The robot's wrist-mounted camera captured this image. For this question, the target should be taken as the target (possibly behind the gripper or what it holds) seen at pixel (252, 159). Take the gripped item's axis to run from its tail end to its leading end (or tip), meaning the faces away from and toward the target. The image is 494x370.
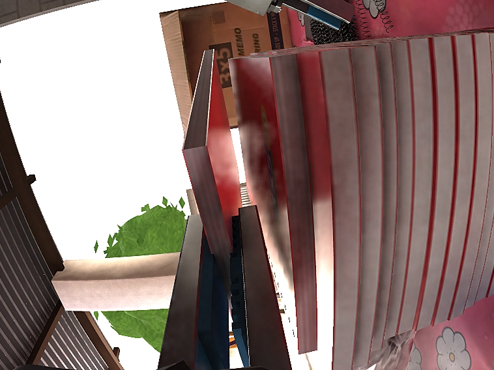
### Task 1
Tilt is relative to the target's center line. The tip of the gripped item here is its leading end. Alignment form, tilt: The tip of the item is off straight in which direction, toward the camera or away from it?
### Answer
The tip is off straight by 5° toward the camera.
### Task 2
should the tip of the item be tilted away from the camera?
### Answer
yes
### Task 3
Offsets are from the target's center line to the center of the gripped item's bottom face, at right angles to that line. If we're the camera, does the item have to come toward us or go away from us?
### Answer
toward us
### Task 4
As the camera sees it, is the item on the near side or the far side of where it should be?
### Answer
the far side
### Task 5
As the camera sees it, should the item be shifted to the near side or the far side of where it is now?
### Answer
the near side
